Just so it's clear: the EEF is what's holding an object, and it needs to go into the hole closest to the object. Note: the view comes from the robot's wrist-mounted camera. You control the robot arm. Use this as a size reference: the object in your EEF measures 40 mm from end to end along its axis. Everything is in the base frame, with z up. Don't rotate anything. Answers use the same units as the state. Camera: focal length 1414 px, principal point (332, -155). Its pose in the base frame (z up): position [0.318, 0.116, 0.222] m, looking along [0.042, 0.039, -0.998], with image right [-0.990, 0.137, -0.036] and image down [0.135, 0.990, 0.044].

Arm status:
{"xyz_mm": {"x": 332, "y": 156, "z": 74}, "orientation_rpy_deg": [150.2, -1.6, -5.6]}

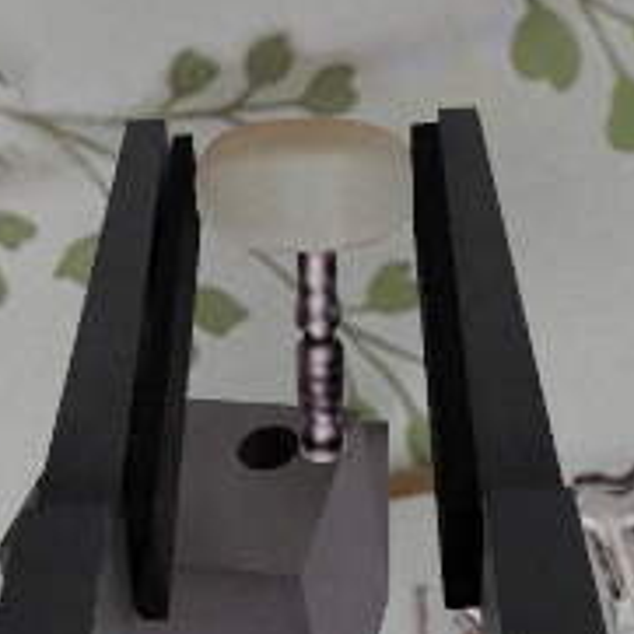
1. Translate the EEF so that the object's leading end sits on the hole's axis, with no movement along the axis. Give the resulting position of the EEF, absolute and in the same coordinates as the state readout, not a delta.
{"x": 339, "y": 155, "z": 69}

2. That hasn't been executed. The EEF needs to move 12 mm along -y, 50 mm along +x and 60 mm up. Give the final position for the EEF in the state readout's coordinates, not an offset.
{"x": 382, "y": 144, "z": 134}

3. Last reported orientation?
[150.2, -1.6, -5.6]
